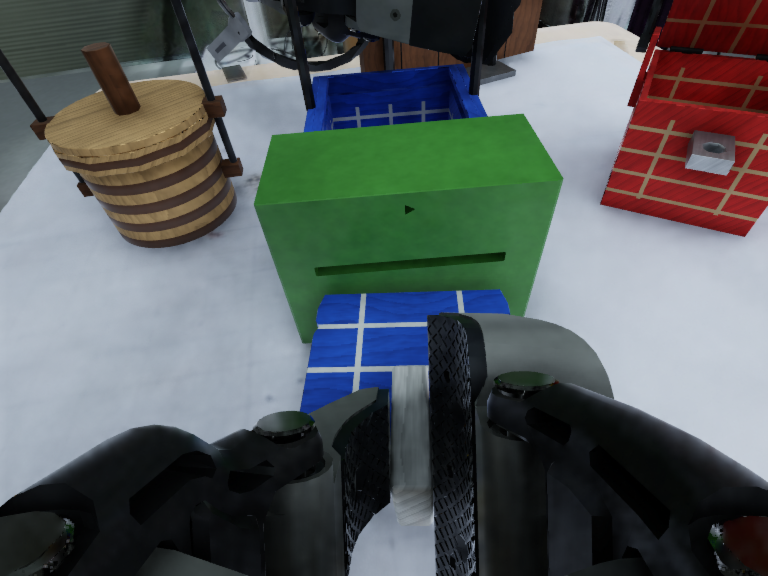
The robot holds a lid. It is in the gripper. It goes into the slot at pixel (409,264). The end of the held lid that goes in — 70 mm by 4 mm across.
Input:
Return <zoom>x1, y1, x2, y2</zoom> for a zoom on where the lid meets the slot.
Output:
<zoom>200, 136, 640, 576</zoom>
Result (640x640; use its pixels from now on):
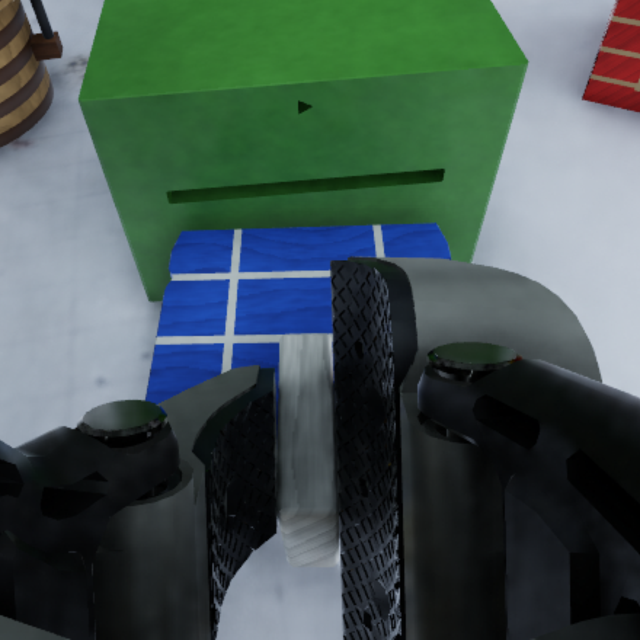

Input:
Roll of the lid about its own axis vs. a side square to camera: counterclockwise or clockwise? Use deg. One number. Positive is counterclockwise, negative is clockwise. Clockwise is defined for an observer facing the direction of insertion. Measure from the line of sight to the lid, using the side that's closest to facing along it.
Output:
1

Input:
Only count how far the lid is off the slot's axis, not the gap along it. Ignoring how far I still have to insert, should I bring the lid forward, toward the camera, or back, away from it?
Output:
I should bring it forward.

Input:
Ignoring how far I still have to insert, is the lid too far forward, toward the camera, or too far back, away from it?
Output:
It's too far back.

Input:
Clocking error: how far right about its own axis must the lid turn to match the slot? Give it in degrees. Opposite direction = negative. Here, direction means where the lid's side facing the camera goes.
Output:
1

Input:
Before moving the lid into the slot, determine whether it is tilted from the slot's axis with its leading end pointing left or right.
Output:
right

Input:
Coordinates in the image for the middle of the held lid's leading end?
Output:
[307, 231]

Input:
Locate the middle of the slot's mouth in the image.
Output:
[305, 186]

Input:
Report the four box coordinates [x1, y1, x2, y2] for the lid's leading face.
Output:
[179, 221, 438, 239]

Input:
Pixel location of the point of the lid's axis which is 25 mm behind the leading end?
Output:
[308, 310]

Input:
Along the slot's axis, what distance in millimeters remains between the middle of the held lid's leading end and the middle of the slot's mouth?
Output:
5.0 mm

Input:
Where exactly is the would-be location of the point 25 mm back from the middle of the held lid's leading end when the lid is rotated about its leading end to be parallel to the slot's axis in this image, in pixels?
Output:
[317, 309]

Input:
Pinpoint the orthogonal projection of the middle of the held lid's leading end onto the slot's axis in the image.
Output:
[307, 200]

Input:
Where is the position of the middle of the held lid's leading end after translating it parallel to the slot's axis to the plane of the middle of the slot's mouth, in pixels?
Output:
[305, 217]
